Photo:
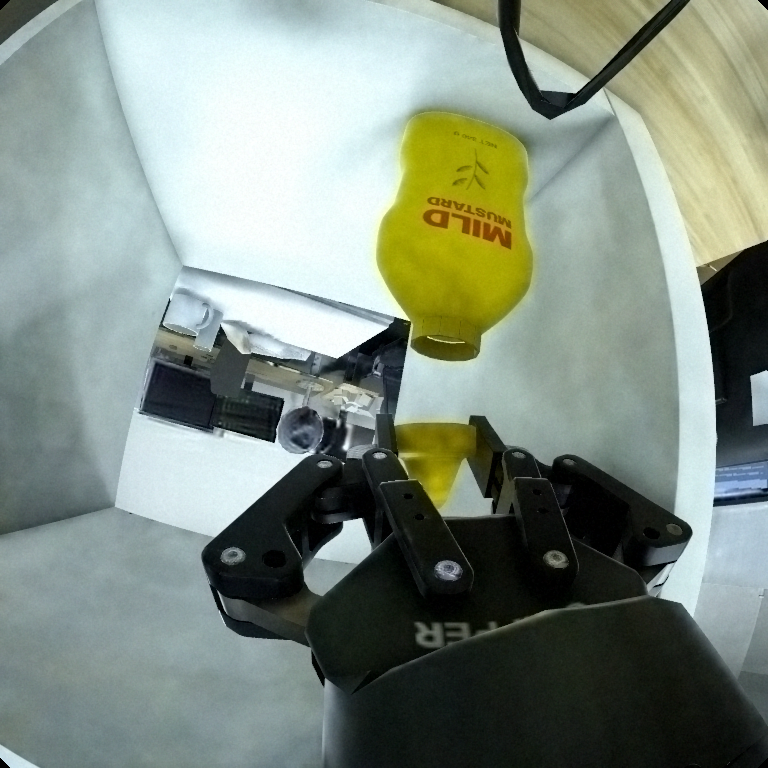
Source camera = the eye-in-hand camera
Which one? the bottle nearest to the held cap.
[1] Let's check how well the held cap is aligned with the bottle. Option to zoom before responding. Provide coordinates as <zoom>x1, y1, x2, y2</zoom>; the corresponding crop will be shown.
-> <zoom>310, 280, 560, 530</zoom>
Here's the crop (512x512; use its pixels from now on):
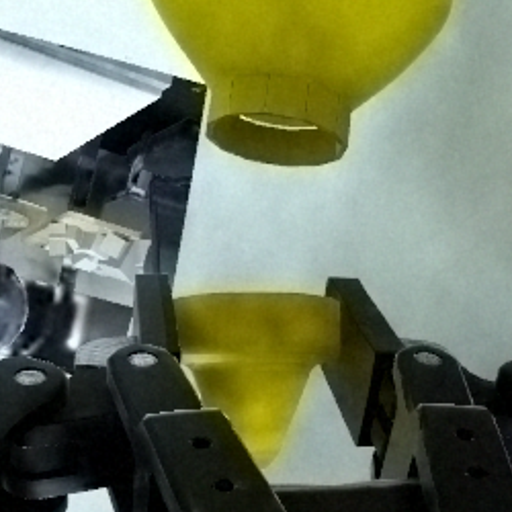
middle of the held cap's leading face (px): [251, 304]
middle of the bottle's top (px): [275, 142]
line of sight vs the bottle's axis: 69°
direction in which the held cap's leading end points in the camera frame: [0.02, -0.97, 0.26]
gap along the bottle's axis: 36.6 mm
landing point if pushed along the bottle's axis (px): [274, 146]
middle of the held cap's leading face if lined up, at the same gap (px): [252, 303]
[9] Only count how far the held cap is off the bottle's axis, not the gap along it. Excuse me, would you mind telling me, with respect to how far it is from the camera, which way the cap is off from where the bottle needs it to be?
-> Too far from the camera
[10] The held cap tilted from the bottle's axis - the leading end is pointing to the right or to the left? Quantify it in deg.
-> left, 9°
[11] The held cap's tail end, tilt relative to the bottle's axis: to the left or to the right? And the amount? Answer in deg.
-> right, 9°
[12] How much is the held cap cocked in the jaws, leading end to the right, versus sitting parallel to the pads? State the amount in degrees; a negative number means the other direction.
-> 0
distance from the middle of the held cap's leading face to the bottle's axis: 2.7 mm
